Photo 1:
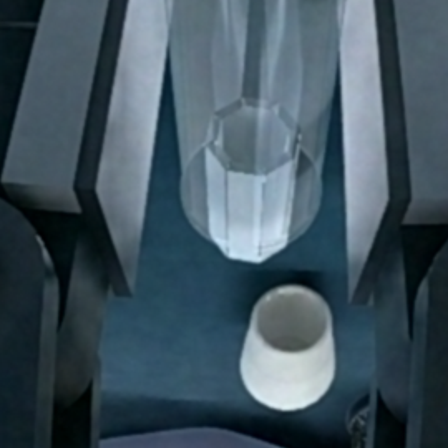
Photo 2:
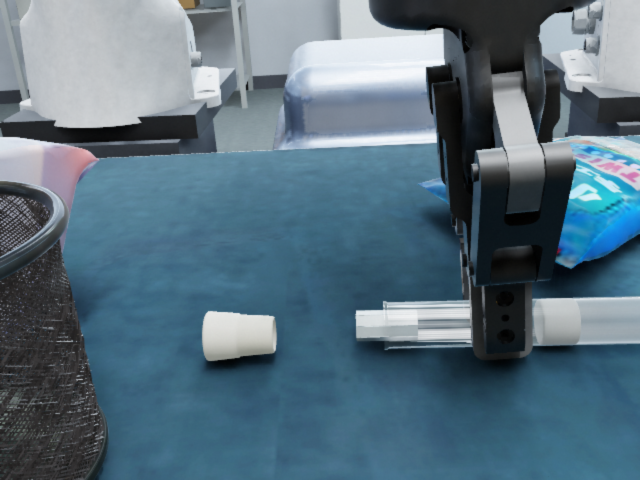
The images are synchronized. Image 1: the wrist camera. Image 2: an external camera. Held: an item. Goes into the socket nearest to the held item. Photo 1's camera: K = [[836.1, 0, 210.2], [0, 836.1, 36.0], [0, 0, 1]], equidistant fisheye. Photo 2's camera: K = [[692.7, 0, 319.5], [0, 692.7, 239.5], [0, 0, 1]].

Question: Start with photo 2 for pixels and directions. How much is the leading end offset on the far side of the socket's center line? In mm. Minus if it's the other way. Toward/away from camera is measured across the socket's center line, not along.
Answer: 7.0
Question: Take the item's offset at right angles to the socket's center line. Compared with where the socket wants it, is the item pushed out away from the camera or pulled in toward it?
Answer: Pushed out
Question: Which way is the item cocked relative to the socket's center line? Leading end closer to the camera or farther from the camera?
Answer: Farther
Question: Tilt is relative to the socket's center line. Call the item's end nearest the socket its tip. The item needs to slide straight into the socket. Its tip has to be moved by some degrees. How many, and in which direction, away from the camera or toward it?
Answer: 2 degrees, toward the camera.
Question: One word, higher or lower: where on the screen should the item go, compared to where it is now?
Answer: lower
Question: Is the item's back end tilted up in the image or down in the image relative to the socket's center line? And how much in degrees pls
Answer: 0°
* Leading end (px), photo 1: [250, 226]
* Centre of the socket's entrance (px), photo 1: [291, 319]
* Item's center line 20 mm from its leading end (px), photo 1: [252, 154]
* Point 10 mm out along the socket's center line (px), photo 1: [293, 297]
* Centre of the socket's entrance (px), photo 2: [274, 334]
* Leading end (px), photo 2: [356, 326]
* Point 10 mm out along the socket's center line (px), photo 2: [299, 333]
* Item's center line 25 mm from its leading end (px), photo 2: [418, 324]
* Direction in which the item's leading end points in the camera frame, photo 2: [-1.00, 0.03, 0.08]
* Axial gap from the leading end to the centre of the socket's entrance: 32.6 mm
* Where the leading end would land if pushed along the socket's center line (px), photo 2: [276, 328]
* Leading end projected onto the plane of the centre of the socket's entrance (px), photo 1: [252, 310]
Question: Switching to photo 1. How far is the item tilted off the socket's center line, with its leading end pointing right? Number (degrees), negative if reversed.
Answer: -1
